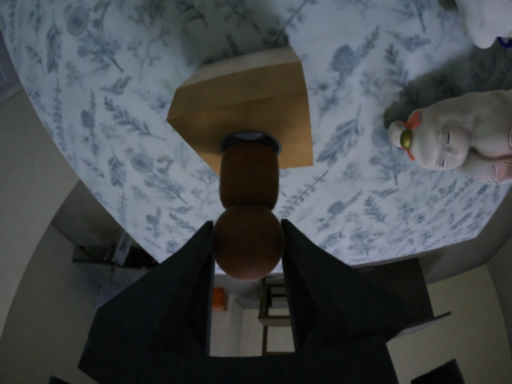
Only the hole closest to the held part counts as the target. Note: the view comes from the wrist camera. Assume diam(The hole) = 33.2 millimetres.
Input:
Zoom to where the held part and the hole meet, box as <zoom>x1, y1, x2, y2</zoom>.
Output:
<zoom>140, 80, 360, 300</zoom>
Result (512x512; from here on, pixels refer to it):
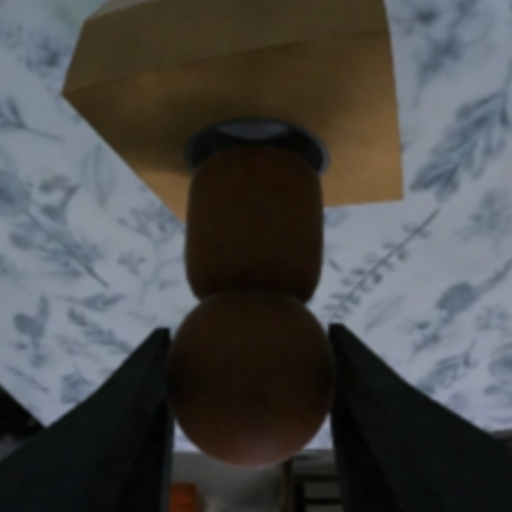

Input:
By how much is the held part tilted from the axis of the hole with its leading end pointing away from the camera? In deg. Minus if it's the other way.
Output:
0

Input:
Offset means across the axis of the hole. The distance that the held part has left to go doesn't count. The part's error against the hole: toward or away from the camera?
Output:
Toward

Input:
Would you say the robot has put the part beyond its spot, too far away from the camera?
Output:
No

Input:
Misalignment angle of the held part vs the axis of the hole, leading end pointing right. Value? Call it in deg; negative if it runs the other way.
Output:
0
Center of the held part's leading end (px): [256, 177]
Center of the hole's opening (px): [256, 161]
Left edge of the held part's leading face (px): [193, 175]
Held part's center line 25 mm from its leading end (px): [253, 275]
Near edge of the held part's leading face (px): [257, 142]
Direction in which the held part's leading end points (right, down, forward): [0.02, -0.93, 0.36]
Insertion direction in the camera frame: [0.02, -0.93, 0.36]
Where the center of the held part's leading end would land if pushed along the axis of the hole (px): [256, 157]
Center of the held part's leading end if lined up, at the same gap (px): [256, 180]
